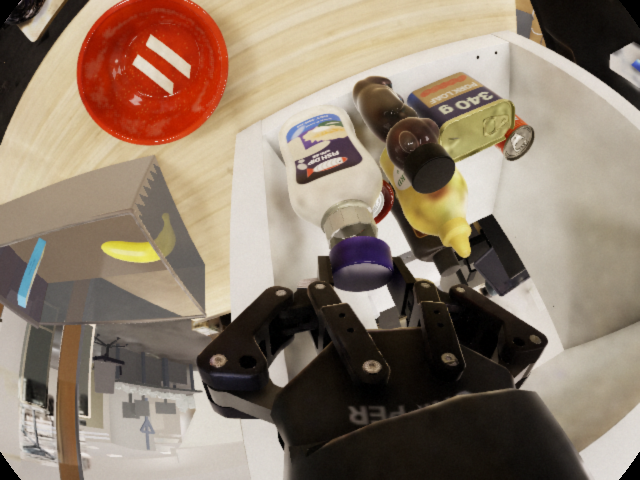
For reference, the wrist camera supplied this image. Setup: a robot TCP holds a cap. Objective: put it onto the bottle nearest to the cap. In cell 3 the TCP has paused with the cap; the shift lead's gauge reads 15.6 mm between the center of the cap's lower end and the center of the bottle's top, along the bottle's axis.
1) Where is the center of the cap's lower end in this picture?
[359, 254]
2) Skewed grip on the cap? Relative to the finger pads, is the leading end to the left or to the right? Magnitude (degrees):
0 degrees
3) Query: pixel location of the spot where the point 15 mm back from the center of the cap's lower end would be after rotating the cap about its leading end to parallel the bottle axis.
[366, 274]
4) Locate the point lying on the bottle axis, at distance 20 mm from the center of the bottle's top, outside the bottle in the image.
[361, 263]
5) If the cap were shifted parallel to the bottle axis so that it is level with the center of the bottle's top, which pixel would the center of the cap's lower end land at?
[352, 235]
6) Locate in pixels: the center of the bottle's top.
[353, 239]
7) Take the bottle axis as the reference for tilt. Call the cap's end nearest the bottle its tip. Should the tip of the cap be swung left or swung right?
It should be swung left.
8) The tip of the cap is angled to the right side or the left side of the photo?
It is angled to the right side.
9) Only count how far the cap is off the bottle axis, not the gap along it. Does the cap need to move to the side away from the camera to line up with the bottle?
Yes
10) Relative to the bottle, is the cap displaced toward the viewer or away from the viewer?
Toward the viewer
